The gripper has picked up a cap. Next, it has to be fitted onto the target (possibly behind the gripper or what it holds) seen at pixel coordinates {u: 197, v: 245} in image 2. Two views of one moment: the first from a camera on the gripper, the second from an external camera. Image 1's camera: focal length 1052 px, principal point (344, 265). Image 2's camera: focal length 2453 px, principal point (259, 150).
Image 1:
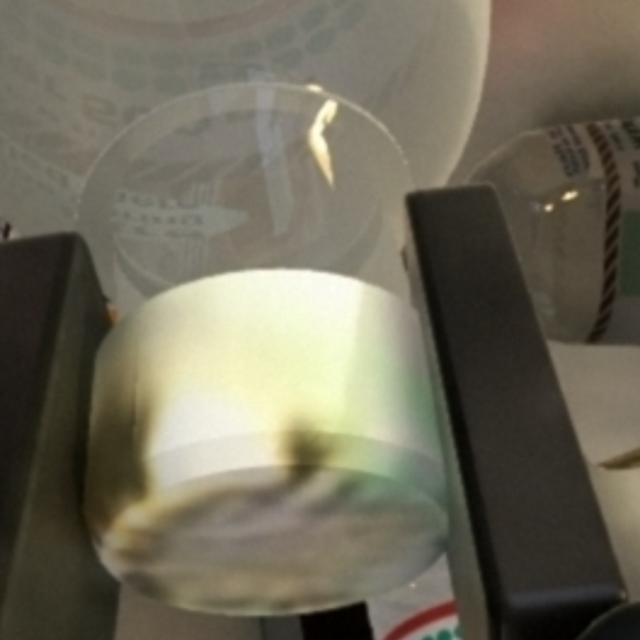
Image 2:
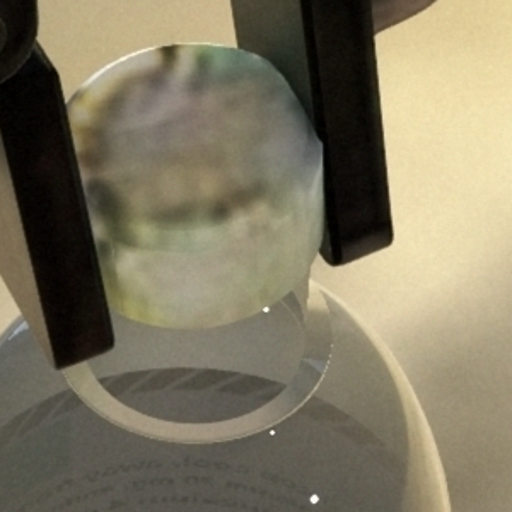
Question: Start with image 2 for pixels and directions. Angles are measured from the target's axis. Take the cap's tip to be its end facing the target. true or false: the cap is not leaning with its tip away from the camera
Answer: false
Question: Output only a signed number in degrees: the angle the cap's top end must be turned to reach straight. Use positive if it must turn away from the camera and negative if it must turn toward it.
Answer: 6.5
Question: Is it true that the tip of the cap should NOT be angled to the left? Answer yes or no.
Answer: no
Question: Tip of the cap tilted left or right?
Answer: Right
